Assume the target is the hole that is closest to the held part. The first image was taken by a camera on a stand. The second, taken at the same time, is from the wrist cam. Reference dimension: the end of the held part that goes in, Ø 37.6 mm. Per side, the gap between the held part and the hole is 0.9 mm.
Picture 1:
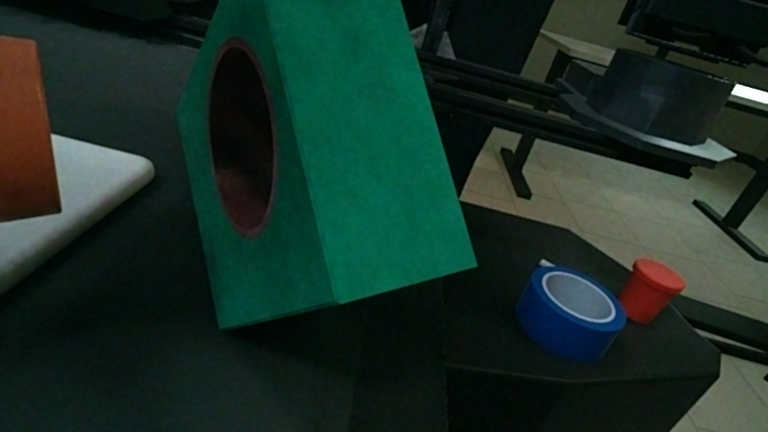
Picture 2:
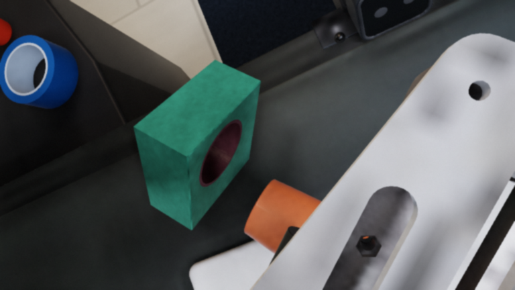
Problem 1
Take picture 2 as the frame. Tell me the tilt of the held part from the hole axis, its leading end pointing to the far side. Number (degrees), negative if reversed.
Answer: -1

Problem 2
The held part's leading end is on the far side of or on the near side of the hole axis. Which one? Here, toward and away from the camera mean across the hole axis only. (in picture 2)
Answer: far side
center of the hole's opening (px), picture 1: (237, 142)
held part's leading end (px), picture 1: (50, 130)
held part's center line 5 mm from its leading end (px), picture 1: (18, 130)
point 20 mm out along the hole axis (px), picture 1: (134, 144)
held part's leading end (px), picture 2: (259, 205)
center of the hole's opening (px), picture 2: (222, 153)
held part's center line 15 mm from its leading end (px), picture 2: (283, 219)
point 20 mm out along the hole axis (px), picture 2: (251, 169)
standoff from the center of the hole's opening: 33 mm
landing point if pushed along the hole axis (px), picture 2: (212, 178)
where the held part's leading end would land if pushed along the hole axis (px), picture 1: (213, 129)
